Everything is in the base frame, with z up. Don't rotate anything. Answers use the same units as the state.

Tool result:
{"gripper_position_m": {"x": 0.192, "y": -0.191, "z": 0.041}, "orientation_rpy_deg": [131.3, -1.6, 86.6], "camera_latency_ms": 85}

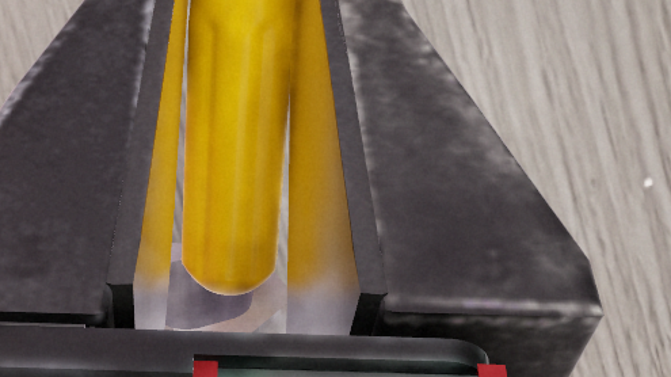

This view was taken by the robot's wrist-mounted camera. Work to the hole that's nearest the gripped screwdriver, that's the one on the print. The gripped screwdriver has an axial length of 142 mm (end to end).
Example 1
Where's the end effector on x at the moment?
0.192 m
